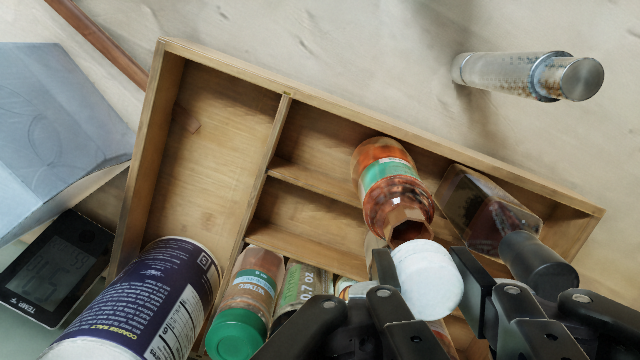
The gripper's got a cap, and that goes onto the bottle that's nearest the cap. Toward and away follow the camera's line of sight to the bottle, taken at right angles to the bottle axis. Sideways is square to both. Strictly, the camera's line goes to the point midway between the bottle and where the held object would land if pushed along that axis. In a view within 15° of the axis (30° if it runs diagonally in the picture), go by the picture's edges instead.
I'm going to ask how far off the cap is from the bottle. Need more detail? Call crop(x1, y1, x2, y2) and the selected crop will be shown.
crop(360, 200, 480, 320)
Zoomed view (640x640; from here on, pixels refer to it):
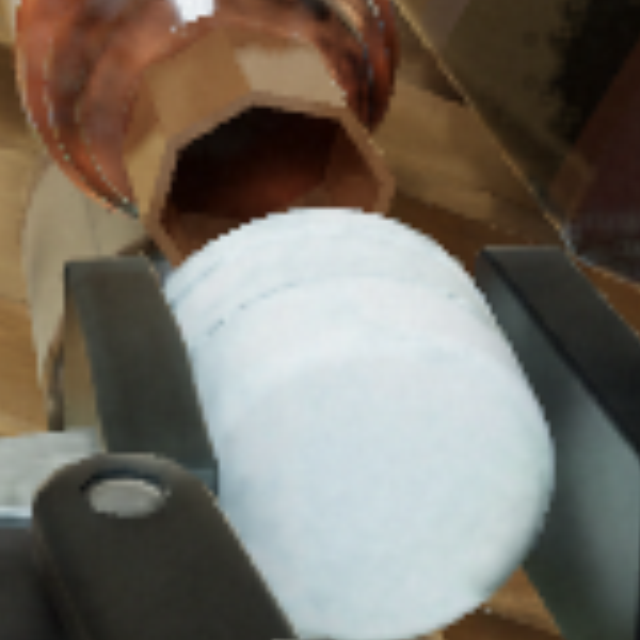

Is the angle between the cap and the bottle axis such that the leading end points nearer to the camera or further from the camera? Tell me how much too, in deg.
Further, 1°

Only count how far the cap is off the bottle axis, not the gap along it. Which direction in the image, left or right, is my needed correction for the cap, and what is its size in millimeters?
Right, 1.9 mm
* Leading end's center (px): [312, 363]
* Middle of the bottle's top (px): [269, 203]
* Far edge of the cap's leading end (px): [372, 502]
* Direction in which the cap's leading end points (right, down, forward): [0.03, -0.30, 0.95]
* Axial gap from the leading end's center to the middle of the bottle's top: 27.2 mm
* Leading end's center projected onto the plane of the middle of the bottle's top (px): [250, 212]
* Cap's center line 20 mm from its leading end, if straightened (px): [372, 507]
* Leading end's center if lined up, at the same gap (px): [334, 353]
